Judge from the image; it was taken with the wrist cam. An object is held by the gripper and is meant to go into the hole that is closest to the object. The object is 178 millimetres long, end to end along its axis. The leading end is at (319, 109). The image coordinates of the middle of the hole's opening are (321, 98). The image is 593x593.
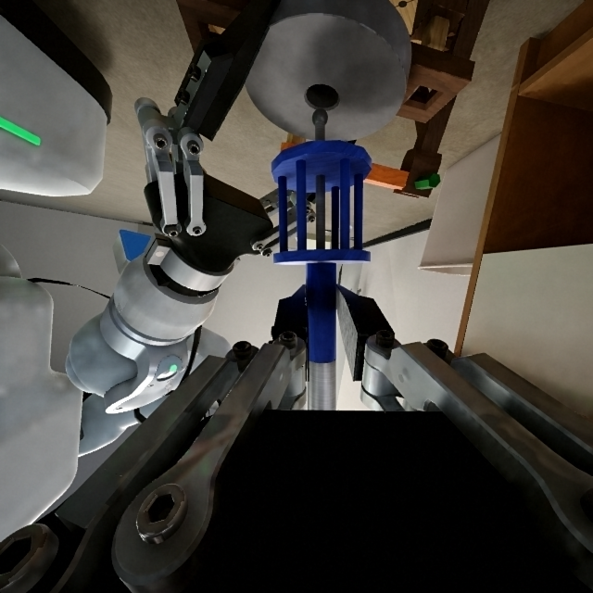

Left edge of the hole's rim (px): (305, 95)
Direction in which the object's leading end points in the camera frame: [-0.02, -1.00, -0.10]
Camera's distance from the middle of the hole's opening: 16.0 cm
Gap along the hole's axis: 8.2 mm
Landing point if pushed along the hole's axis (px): (322, 92)
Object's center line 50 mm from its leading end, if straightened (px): (303, 211)
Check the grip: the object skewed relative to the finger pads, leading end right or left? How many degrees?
Right, 0.1 deg
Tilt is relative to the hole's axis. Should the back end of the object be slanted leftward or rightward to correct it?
It should be slanted leftward.
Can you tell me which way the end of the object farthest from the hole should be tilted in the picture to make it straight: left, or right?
Left
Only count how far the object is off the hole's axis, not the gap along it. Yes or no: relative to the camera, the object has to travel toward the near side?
No
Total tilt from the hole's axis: 10.0 deg
